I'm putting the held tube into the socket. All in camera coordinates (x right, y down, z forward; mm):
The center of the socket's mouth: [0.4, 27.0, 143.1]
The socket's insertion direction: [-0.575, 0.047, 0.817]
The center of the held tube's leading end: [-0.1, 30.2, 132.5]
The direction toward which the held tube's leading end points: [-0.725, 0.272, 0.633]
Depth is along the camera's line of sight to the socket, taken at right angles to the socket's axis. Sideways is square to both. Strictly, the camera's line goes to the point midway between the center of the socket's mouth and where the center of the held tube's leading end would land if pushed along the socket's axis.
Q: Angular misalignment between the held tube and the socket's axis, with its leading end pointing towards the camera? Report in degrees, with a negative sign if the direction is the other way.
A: +9
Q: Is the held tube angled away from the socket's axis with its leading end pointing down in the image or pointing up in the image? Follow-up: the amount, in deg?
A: 16° down
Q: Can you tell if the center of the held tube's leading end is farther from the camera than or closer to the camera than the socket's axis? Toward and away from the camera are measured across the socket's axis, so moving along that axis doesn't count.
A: closer
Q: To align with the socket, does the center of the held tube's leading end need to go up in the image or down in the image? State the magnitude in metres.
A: 0.005 m up
